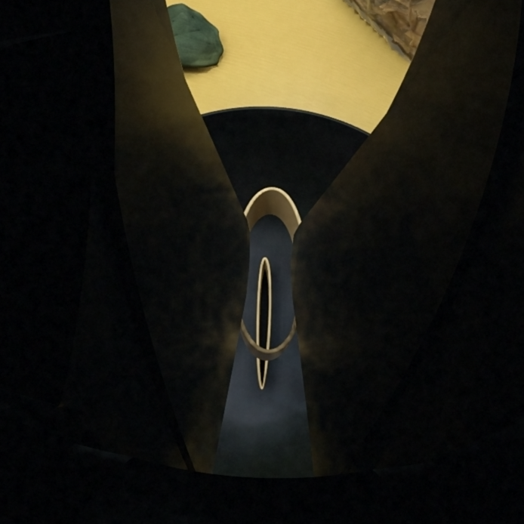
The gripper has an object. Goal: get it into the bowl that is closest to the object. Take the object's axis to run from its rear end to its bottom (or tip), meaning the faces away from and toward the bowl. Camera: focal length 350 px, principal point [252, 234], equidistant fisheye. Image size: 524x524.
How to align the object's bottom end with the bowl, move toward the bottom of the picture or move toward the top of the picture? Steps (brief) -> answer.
Bottom at [268, 281], bowl at [266, 303]
Gap along the axis ≈ 3.1 mm
Pushed straight in, it lands at [268, 283]
Its miss has a component of 20.4 px toward the top of the picture
Scale that way ≈ 2.94 px/mm
Offset = 20.4 / 2.94 = 6.9 mm
Answer: down
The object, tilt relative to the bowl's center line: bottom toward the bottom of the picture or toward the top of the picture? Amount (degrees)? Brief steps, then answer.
Bottom at [268, 281]
10 mm back along its center line: [269, 269]
If it were straight, that would be at [269, 272]
The difference has a component of 3.3 px toward the top of the picture
At about 3.21 px/mm, that's 3.3 / 3.21 = 1.0 mm
Its rear end leans asin(1.0 / 10) = 6° that way, so its bottom points toward the bottom of the picture
Answer: down, 6 degrees
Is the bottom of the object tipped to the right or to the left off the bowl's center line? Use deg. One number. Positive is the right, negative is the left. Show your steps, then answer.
Bottom at [268, 281]
10 mm back along its center line: [269, 269]
If it were straight, that would be at [269, 272]
The difference has a component of 0.4 px to the right
At about 3.35 px/mm, that's 0.4 / 3.35 = 0.1 mm
Its rear end leans asin(0.1 / 10) = 1° that way, so its bottom points to the left
Answer: -1
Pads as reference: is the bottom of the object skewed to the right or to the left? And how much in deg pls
left, 1 degree
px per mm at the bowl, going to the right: 3.0
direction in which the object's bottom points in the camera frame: [0.00, 0.47, 0.88]
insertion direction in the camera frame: [0.01, 0.38, 0.93]
